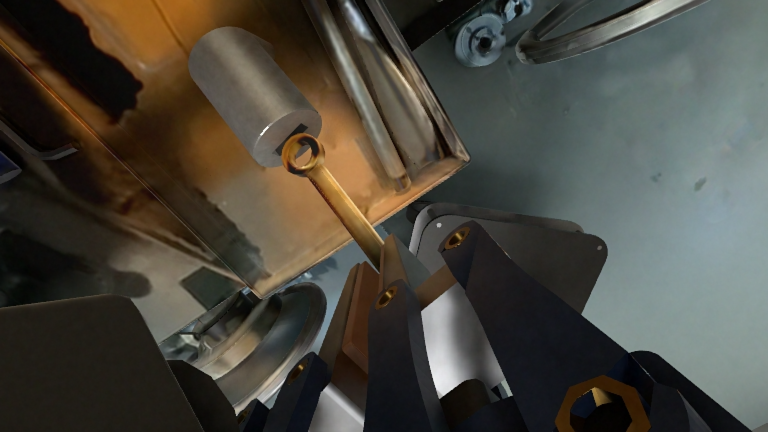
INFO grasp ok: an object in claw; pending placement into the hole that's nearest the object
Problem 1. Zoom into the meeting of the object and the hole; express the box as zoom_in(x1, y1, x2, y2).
zoom_in(230, 60, 420, 250)
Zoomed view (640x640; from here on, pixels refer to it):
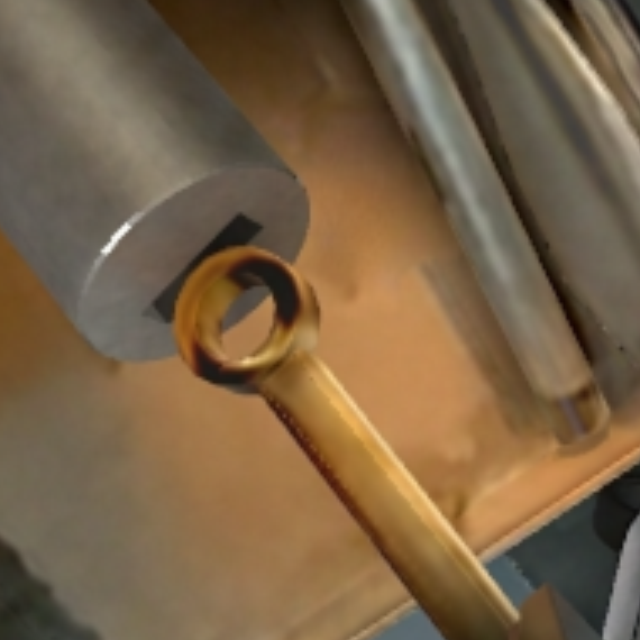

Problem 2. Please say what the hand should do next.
Swing the object's tail end 5° farther from the camera, pivoting on its leading end. Then push it straight in.
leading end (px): (210, 274)
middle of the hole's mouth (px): (202, 270)
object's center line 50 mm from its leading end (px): (423, 549)
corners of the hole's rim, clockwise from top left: (239, 212), (263, 227), (168, 324), (139, 314)
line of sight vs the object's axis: 55°
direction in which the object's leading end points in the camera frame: [-0.60, -0.74, 0.29]
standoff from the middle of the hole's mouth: 1 mm
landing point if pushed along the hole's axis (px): (205, 268)
